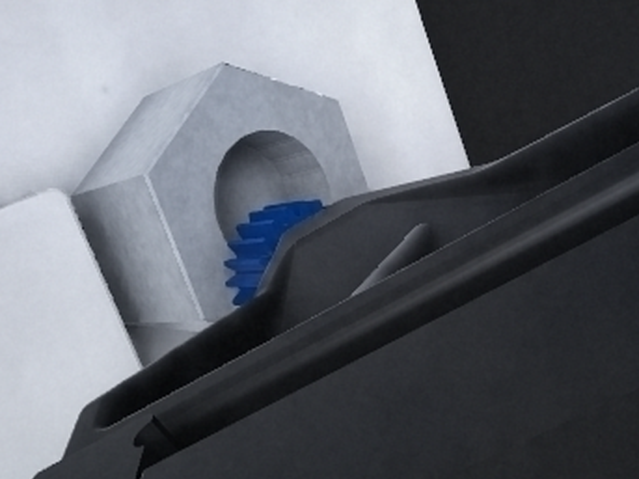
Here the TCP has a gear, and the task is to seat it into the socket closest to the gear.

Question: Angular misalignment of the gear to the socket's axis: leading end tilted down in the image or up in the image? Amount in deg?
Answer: Up, 2°
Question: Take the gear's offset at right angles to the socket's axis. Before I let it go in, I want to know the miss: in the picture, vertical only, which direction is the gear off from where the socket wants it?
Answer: Down
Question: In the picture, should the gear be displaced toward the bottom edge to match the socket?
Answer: No
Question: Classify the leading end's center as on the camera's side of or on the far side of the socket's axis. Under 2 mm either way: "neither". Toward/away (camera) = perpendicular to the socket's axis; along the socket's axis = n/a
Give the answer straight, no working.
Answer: Camera's side
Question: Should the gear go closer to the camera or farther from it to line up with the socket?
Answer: Farther
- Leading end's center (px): (278, 269)
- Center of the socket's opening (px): (275, 202)
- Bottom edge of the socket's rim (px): (287, 274)
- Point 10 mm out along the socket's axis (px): (310, 195)
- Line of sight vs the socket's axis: 37°
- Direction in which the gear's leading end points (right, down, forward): [-0.62, 0.02, 0.79]
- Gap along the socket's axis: 1.9 mm
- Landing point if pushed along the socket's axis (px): (272, 269)
